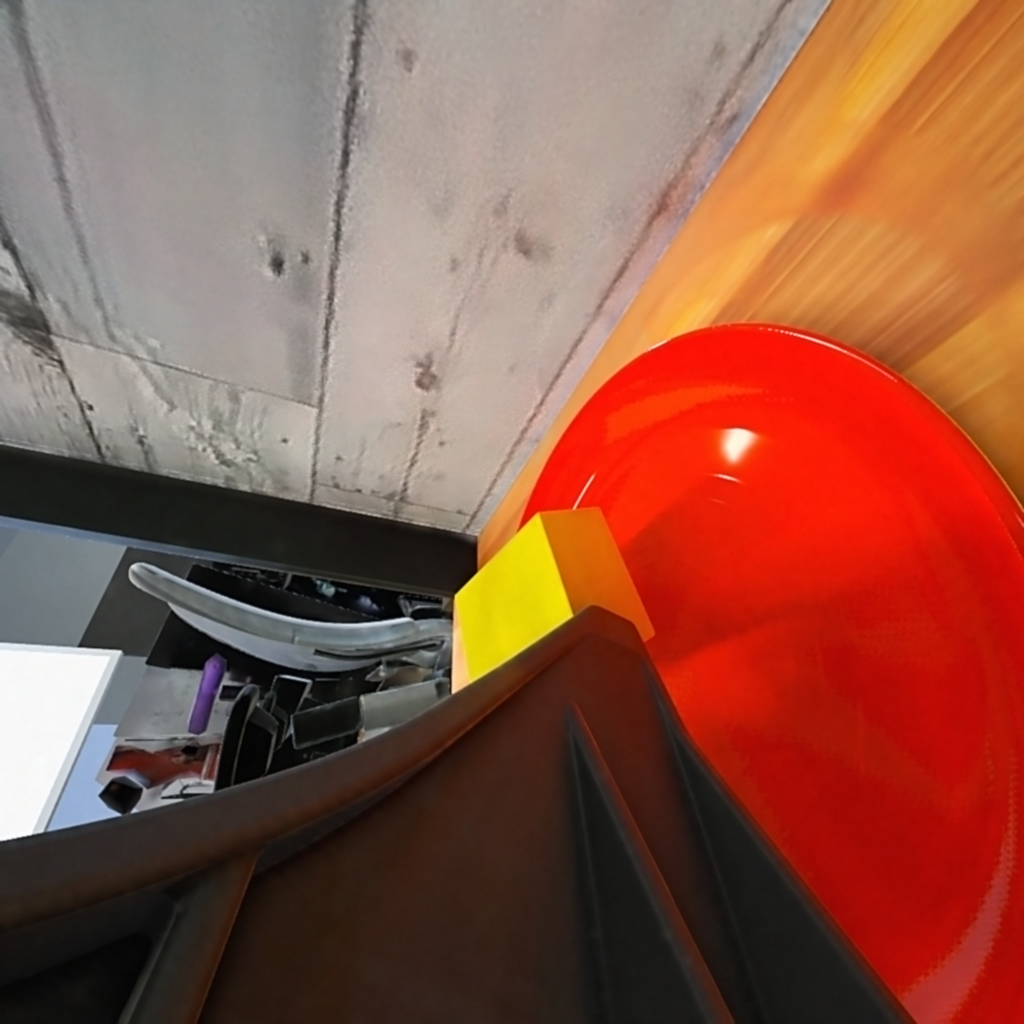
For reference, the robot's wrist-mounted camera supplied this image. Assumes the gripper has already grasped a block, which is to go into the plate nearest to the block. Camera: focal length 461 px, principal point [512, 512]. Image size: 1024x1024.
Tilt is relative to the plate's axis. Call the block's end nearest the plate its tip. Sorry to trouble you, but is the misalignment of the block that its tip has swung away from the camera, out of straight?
Yes

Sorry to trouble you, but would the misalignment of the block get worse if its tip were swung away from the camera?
Yes

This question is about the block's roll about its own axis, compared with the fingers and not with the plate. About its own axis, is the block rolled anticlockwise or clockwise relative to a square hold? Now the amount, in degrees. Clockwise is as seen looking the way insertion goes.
Clockwise, 6.5°

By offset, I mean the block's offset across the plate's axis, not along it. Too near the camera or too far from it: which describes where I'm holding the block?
Too far from it.

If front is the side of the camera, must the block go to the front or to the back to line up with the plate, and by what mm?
To the front, 0.8 mm.

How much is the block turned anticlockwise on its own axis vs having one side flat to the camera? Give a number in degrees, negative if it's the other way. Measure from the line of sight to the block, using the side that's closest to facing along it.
34.3

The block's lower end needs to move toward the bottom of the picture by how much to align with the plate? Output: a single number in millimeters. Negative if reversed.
14.2
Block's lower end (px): [575, 603]
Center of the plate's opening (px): [605, 658]
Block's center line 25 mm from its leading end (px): [504, 593]
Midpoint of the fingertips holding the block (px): [549, 668]
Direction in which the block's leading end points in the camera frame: [0.79, 0.21, 0.57]
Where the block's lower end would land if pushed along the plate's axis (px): [607, 607]
